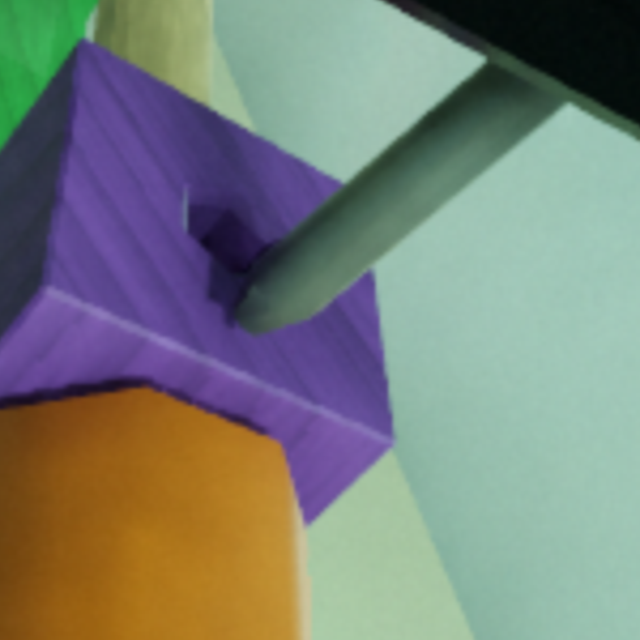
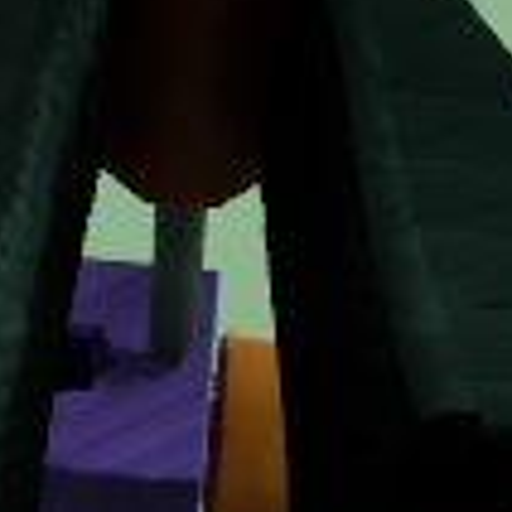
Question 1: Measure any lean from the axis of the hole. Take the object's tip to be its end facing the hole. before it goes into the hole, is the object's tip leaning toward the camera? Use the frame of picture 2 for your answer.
yes
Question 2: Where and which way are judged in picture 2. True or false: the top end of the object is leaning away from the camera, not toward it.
True
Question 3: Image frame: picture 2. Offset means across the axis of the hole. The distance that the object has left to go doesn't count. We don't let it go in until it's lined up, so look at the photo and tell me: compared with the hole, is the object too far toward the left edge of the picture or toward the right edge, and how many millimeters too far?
Toward the right edge, 8.5 mm
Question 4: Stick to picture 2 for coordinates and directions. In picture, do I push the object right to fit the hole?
No
